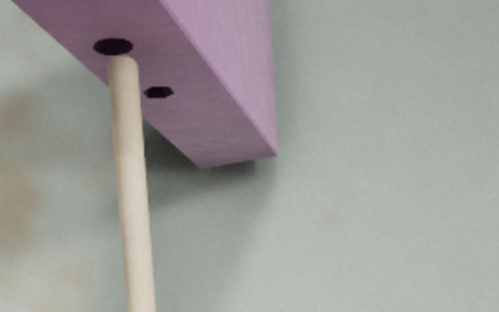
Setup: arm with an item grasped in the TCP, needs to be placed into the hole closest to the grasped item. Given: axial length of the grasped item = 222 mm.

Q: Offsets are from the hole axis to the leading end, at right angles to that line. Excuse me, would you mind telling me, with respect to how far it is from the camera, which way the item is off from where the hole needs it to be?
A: Too near the camera
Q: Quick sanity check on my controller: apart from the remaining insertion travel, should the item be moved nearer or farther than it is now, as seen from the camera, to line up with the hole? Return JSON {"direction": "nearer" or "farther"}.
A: {"direction": "farther"}
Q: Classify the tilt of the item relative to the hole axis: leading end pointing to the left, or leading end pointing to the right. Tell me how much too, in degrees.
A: Left, 0.3°
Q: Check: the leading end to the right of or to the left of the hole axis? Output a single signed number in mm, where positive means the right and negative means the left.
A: 1.0
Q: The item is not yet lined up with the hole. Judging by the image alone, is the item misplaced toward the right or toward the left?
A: Toward the right
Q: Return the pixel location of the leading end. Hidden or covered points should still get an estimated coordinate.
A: [121, 61]
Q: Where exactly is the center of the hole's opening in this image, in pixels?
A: [113, 46]
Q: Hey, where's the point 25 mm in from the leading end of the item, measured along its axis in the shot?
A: [140, 251]
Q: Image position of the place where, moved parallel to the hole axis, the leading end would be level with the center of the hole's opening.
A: [120, 41]
